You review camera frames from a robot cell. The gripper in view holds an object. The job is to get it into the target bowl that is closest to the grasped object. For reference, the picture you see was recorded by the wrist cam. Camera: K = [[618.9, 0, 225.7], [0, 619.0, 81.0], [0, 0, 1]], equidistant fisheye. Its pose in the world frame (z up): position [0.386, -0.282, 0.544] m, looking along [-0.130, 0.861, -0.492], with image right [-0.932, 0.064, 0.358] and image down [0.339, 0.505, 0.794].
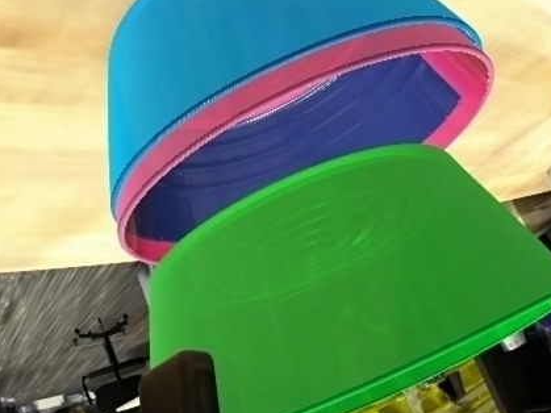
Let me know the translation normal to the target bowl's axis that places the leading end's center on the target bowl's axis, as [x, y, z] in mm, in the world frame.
[-9.3, -2.3, 0.0]
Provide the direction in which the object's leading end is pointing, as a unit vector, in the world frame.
[-0.04, 0.08, -1.00]
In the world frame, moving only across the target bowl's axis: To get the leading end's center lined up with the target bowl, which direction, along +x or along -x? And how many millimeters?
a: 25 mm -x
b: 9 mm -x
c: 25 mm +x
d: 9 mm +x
b
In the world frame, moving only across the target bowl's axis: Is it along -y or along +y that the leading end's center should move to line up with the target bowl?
-y
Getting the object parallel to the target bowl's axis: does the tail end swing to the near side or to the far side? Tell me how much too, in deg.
far side, 5°
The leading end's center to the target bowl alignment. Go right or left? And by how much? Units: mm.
right, 10 mm
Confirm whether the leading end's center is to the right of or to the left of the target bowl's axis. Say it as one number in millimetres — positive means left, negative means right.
10
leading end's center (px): (307, 235)
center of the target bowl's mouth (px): (317, 177)
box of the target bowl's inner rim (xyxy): [125, 51, 490, 263]
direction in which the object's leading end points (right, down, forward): [-0.32, -0.76, 0.57]
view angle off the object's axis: 72°
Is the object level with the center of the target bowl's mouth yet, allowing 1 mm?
no
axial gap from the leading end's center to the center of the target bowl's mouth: 14 mm
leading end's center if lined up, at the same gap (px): (338, 220)
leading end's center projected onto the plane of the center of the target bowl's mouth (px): (287, 191)
